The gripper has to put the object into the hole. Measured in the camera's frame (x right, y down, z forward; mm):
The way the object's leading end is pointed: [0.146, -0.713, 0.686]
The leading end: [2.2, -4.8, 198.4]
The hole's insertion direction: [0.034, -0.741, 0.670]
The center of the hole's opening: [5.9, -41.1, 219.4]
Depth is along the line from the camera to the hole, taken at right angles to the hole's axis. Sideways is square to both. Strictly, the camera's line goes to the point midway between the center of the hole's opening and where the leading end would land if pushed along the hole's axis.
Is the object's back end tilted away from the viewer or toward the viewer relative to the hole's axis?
toward
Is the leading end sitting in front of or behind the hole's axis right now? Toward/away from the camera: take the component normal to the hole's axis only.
behind
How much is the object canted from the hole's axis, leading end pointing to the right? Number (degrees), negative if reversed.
6
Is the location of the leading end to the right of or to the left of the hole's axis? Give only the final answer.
left
